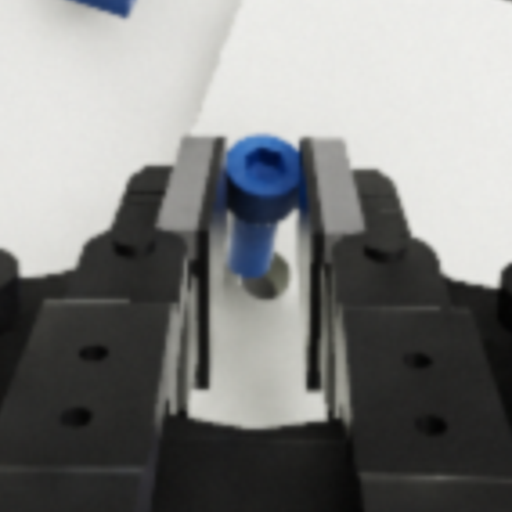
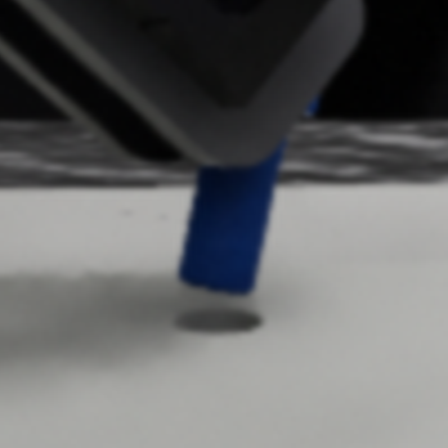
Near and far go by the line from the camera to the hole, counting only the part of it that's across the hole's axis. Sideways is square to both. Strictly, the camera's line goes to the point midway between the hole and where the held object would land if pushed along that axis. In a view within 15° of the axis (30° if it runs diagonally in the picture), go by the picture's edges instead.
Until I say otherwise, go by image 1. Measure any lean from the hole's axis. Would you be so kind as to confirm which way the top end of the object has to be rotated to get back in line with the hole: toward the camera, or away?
Toward

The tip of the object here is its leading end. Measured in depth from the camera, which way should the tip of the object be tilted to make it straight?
Away from the camera

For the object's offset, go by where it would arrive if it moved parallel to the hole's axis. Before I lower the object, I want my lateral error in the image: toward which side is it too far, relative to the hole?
The left.

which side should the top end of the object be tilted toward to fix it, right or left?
right

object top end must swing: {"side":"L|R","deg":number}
{"side":"R","deg":9}
